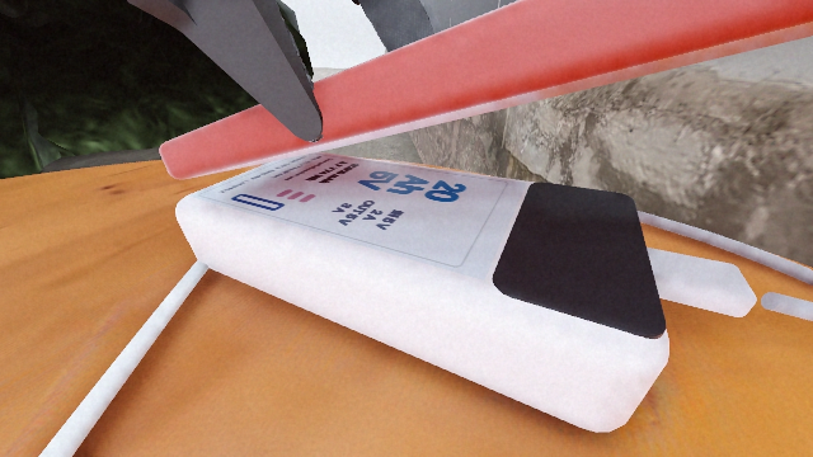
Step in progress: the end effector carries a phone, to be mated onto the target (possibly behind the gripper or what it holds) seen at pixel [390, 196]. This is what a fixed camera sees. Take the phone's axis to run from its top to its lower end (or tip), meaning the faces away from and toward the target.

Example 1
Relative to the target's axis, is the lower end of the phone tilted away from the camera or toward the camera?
toward
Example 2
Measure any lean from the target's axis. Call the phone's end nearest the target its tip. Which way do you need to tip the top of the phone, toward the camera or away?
toward
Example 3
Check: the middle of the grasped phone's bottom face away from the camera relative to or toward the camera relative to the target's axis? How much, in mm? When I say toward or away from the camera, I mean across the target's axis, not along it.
toward, 6.1 mm
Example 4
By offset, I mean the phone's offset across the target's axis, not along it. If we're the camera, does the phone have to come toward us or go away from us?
away from us
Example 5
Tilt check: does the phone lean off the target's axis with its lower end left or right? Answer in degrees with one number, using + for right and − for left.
+11
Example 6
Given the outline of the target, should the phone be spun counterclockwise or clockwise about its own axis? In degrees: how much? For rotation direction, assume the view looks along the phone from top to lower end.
clockwise, 1 degree
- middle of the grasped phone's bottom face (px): [460, 116]
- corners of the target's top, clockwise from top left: [170, 199], [302, 147], [634, 193], [678, 354]
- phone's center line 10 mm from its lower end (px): [454, 76]
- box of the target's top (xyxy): [170, 147, 678, 354]
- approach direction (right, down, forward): [0.04, 0.85, 0.52]
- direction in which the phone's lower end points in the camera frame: [0.21, 0.94, 0.29]
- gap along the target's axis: 26.5 mm
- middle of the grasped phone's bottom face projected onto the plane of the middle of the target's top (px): [456, 203]
